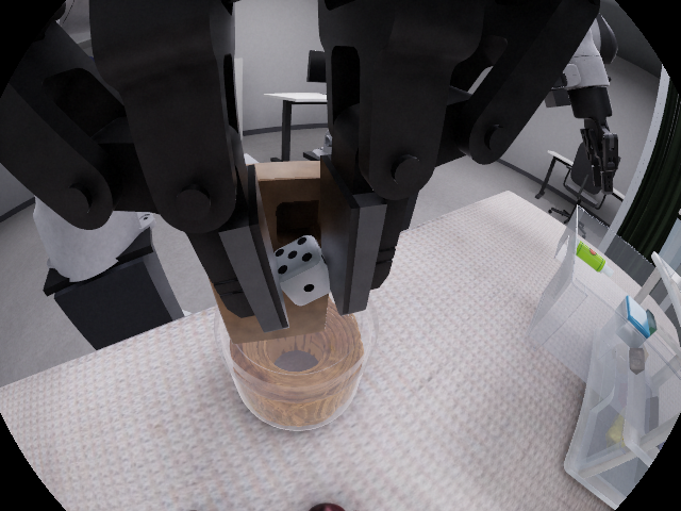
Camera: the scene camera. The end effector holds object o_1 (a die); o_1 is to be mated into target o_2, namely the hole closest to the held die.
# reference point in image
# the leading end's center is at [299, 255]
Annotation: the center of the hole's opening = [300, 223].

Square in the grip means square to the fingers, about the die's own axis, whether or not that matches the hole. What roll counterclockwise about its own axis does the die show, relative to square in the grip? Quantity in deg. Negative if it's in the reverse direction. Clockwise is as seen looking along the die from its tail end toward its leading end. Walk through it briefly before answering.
Across its leading end, its midline runs from [281, 265] to [318, 245]
Square in the fingers, that would run from [278, 259] to [320, 251]
So it's rolled about 21° counterclockwise
So: 21

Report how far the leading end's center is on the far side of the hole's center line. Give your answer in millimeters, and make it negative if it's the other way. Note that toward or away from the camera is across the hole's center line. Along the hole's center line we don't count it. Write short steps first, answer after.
Leading end at [299, 255], hole at [300, 223]
Gap along the axis ≈ 4.5 mm
Pushed straight in, it lands at [297, 247]
Its miss has a component of 22.2 px to the far side
Scale that way ≈ 2.41 px/mm
Offset = 22.2 / 2.41 = 9.2 mm
So: 9.2

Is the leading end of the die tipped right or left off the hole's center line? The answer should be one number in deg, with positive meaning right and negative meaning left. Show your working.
Leading end at [299, 255]
10 mm back along its center line: [305, 275]
If it were straight, that would be at [305, 275]
The difference has a component of 0.1 px left
At about 3.28 px/mm, that's 0.1 / 3.28 = 0.0 mm
Its tail end leans asin(0.0 / 10) = 0° that way
So: 0

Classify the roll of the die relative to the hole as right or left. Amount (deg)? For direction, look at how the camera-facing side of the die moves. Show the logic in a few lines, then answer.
Across its leading end, its midline runs from [281, 265] to [318, 245]
Matched to the hole, that would run from [278, 257] to [320, 253]
So it's rolled about 27° left
So: left, 27°

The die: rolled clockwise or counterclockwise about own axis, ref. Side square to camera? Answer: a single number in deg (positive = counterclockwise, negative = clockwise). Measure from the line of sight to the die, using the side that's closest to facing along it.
15

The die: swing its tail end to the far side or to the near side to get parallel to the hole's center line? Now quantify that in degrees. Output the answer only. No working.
far side, 1°

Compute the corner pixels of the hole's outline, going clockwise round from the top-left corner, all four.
[275, 203], [326, 199], [323, 240], [277, 245]

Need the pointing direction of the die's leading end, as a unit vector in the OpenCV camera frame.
[-0.29, -0.62, 0.73]
